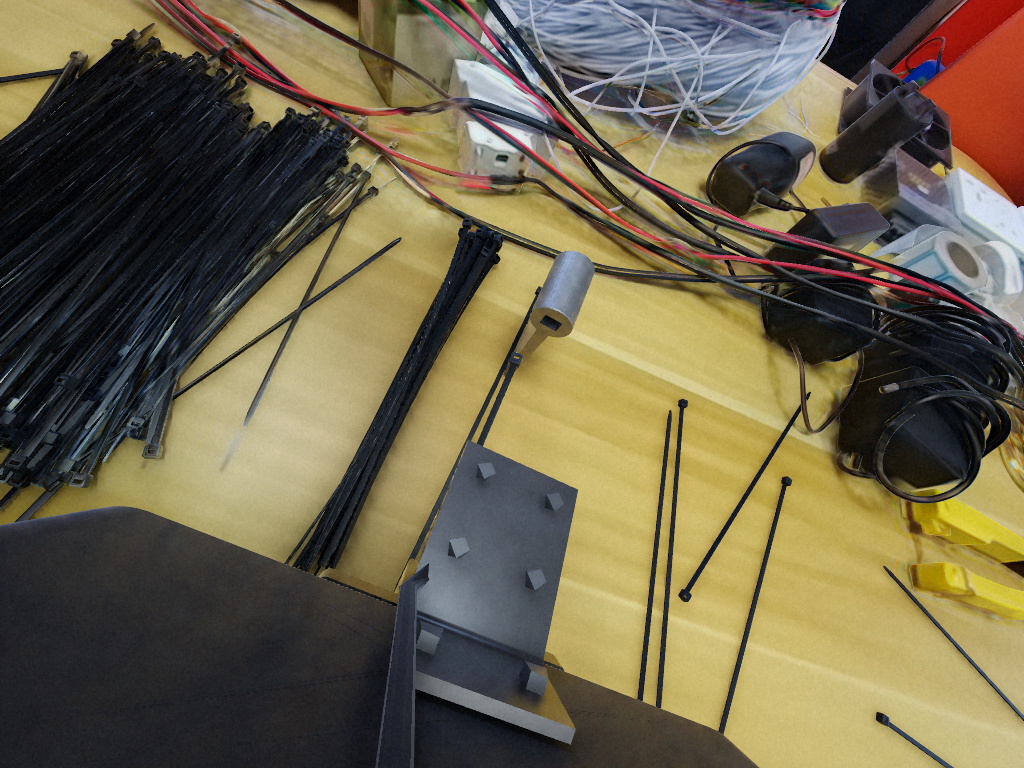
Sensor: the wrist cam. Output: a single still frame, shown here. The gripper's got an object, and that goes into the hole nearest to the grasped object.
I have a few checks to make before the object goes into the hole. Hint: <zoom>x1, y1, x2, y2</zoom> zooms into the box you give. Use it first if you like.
<zoom>460, 260, 610, 410</zoom>
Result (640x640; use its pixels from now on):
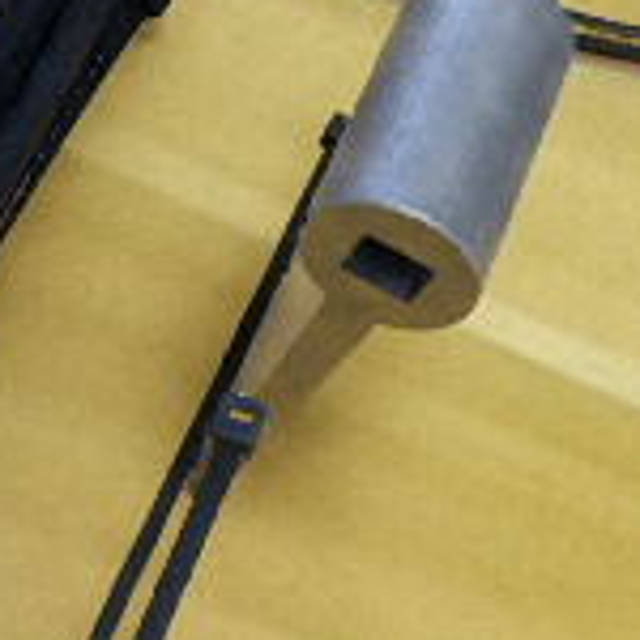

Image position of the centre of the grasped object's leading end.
(248, 403)

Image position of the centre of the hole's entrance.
(387, 269)

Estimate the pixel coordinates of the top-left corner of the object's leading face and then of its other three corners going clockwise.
(223, 387), (270, 402), (271, 418), (226, 404)

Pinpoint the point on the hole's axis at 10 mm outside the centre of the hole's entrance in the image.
(356, 341)

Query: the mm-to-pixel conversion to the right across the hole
9.3

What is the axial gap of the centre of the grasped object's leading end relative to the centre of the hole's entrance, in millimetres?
20.6

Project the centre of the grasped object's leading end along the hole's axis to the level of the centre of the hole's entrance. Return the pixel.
(314, 253)

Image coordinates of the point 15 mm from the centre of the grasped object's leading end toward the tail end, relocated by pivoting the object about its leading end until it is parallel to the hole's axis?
(195, 521)

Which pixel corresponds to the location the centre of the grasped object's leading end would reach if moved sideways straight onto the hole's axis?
(323, 422)

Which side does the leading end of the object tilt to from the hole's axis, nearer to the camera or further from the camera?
Nearer

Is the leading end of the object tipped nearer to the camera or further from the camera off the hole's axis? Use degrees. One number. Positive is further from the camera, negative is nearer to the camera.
-8

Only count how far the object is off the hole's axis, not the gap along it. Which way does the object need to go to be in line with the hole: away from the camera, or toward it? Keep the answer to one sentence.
It needs to go toward the camera.

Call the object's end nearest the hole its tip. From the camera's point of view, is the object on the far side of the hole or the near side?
The far side

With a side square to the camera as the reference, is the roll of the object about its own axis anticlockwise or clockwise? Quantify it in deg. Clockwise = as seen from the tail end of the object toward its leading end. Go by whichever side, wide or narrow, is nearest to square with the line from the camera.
Unclear from this view: somewhere between 4° anticlockwise and 39° anticlockwise. A closer look or another angle would help.

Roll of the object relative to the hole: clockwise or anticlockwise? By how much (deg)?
Hard to tell from this view: somewhere between 3° clockwise and 33° anticlockwise. A closer look or another angle would help.
